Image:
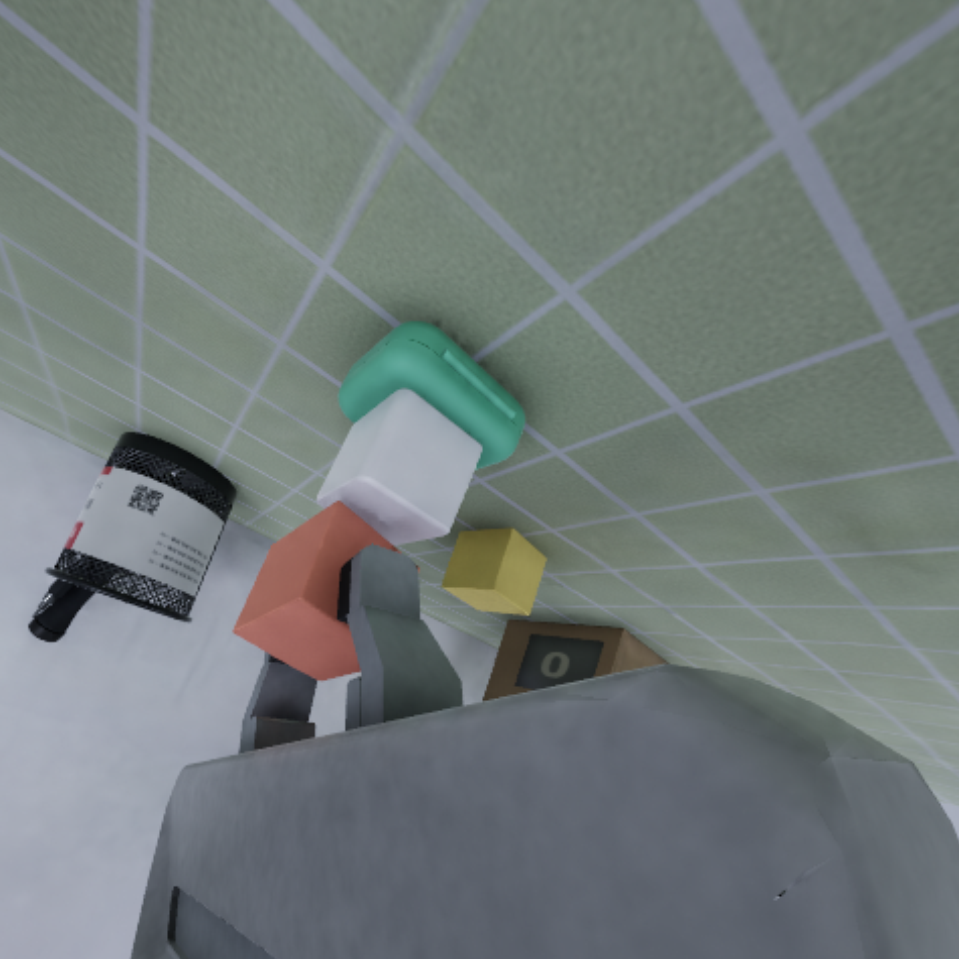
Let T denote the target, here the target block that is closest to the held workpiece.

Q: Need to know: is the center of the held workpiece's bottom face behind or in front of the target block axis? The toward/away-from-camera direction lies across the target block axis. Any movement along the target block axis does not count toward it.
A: behind
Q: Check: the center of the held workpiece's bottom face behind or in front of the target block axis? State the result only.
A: behind
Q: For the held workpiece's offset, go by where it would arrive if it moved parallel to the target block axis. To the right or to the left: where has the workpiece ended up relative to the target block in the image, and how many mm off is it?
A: To the left, 6.0 mm
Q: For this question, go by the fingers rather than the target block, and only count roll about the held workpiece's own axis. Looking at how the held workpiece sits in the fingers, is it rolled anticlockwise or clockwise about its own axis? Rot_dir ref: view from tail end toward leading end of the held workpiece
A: clockwise
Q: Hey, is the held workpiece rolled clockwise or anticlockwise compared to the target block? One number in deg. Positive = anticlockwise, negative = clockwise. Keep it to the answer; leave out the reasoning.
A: -8
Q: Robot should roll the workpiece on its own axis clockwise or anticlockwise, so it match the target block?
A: anticlockwise
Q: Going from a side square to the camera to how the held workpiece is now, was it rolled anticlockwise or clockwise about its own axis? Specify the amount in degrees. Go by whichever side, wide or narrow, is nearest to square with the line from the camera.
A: clockwise, 31 deg
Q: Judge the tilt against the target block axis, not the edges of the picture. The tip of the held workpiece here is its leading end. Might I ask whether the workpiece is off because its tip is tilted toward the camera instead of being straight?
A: No
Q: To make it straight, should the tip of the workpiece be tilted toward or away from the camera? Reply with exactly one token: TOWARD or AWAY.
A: TOWARD
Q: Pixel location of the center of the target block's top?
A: (379, 518)
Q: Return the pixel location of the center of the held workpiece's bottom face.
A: (344, 555)
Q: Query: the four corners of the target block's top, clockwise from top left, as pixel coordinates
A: (310, 503), (361, 477), (456, 535), (392, 548)
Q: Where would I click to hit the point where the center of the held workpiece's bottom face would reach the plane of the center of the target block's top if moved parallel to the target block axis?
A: (356, 525)
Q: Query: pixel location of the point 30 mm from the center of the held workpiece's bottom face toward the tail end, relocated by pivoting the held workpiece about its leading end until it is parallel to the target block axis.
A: (310, 643)
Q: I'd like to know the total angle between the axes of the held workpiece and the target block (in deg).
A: 22 deg
